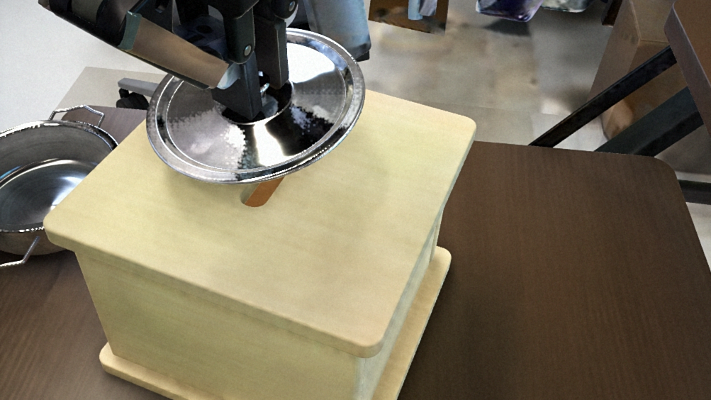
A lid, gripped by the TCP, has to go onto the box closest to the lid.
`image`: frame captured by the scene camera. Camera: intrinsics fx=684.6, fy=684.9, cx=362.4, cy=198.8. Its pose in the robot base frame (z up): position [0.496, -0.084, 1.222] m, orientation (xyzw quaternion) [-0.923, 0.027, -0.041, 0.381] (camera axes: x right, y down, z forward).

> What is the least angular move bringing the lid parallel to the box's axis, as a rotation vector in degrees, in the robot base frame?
[-6, 10, 0]
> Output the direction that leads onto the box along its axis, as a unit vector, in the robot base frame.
[0.00, 0.00, -1.00]
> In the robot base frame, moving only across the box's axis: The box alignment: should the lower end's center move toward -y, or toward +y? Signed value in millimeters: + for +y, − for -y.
-11.7
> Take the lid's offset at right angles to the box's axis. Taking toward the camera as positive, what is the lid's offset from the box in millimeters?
-12.2 mm
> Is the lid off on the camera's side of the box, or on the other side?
the other side
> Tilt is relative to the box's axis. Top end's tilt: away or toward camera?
toward
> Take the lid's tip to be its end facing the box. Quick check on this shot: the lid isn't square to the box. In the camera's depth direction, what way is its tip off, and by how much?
Away from the camera, 5°
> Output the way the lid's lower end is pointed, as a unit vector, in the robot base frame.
[0.17, 0.10, -0.98]
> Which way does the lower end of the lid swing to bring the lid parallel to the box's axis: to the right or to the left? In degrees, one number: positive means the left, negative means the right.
10
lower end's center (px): [256, 101]
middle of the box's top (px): [280, 166]
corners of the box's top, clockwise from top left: [33, 224], [217, 46], [480, 119], [377, 352]
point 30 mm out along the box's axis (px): [278, 114]
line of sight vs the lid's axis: 49°
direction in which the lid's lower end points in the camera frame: [0.11, 0.62, 0.78]
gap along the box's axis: 28.1 mm
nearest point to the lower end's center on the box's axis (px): [278, 118]
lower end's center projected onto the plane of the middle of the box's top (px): [259, 150]
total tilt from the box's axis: 11°
